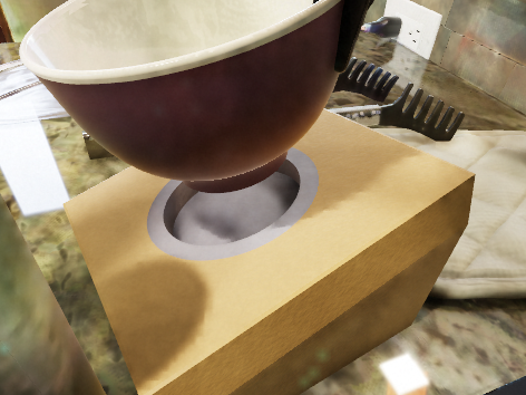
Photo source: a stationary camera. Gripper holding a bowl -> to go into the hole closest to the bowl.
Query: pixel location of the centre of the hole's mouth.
(229, 194)

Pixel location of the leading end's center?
(232, 156)

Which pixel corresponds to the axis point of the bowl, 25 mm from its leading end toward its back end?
(217, 104)

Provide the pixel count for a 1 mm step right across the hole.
2.0

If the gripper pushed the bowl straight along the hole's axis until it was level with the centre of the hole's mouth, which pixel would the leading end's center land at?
(244, 189)

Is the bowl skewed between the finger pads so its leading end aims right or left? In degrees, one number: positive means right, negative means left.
20.4

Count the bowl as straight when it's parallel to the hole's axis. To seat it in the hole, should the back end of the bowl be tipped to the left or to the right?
left

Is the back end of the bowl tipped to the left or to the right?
right

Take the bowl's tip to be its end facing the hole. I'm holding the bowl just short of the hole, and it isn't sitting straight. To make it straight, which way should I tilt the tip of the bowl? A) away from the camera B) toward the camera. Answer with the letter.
B

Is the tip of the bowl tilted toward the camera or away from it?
away
